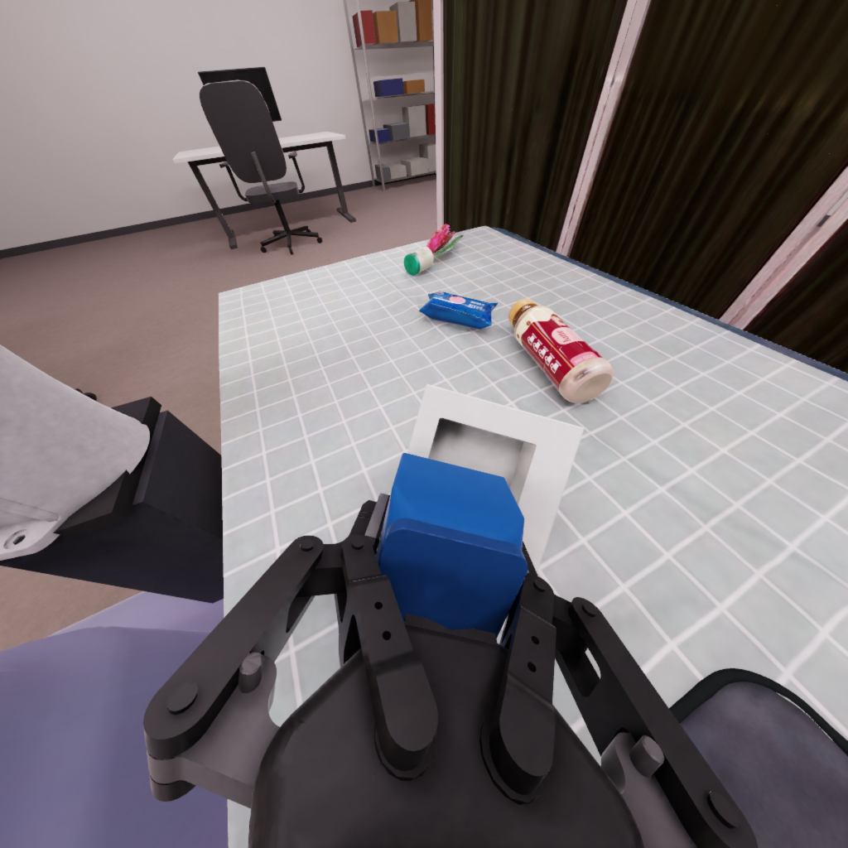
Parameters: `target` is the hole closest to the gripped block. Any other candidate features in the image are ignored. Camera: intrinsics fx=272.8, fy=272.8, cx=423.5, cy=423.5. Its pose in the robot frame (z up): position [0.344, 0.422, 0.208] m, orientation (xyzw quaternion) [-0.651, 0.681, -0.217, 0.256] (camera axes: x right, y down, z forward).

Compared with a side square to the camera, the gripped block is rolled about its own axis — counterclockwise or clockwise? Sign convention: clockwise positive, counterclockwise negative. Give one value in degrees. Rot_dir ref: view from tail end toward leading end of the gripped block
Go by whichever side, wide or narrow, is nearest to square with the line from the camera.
16
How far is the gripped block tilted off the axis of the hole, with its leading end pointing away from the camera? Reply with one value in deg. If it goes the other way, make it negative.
-13
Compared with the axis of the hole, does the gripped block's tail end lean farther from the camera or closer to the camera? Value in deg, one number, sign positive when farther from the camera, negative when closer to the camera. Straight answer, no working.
13
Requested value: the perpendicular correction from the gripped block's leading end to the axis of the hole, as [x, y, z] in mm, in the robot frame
[10.9, -22.9, 10.1]
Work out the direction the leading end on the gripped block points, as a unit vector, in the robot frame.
[0.83, -0.02, -0.56]
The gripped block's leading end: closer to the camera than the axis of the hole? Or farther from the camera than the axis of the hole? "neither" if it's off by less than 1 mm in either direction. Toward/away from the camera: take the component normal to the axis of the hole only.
farther
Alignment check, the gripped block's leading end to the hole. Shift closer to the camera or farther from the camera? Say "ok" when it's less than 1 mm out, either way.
closer
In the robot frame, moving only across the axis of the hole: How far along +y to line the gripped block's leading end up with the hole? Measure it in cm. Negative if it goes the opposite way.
-2.29
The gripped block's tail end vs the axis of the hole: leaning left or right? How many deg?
left, 4 degrees
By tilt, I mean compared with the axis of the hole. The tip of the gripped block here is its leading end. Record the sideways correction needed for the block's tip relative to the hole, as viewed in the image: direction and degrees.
Left, 4°
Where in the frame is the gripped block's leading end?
(440, 508)
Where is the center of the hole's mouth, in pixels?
(473, 478)
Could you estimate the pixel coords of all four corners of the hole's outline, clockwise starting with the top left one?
(439, 417), (536, 444), (507, 538), (412, 511)
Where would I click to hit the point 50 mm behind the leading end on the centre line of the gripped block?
(442, 576)
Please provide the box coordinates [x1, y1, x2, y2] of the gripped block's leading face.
[381, 451, 505, 559]
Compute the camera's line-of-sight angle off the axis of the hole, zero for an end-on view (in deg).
17 degrees
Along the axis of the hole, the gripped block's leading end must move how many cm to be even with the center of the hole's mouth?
1.13 cm
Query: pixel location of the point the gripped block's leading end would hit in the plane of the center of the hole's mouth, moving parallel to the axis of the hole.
(440, 502)
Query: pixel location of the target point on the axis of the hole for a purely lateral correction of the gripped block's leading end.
(476, 483)
